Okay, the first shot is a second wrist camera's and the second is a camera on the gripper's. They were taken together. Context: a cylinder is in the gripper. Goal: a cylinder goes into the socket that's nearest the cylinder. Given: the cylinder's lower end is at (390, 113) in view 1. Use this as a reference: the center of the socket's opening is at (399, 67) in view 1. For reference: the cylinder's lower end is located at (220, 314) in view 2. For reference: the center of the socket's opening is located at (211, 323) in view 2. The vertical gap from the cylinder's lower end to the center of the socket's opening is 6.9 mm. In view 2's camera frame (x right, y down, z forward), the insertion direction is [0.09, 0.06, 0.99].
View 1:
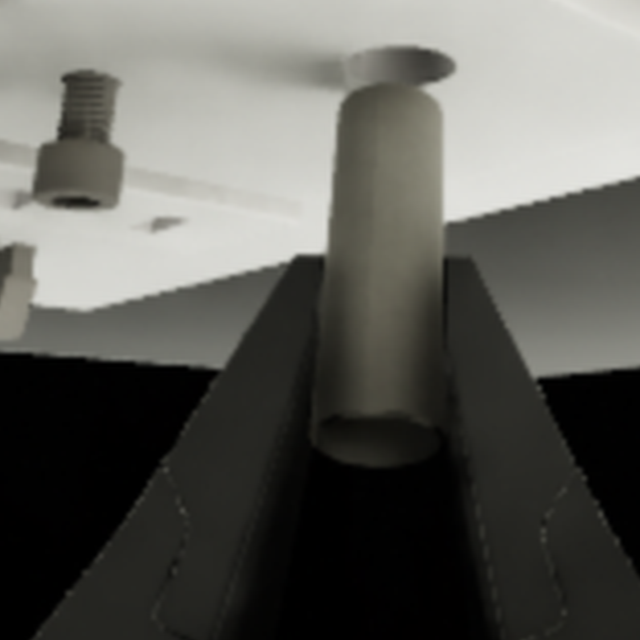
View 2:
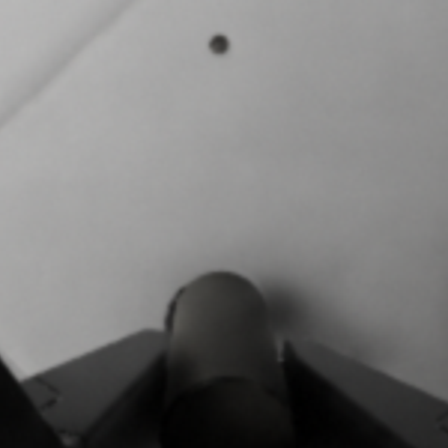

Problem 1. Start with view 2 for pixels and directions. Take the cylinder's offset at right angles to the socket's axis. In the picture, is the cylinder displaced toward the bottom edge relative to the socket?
No
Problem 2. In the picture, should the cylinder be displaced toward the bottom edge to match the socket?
Yes
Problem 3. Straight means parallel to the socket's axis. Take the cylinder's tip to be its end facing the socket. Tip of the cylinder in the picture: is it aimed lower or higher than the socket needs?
higher
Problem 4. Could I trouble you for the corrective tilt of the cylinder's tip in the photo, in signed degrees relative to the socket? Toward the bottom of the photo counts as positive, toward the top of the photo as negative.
+19°
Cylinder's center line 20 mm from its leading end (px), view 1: (386, 228)
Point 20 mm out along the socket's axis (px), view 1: (399, 196)
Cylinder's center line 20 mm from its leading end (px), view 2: (223, 354)
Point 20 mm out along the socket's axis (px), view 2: (213, 321)
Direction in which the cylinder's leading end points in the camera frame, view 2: [0.09, -0.27, 0.96]
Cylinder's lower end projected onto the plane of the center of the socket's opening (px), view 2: (219, 315)
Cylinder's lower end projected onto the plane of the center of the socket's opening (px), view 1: (391, 71)
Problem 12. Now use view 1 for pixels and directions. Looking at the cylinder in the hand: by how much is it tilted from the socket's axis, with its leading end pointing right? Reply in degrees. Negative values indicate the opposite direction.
1
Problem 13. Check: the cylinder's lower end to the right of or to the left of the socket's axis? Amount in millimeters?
1.3 mm left
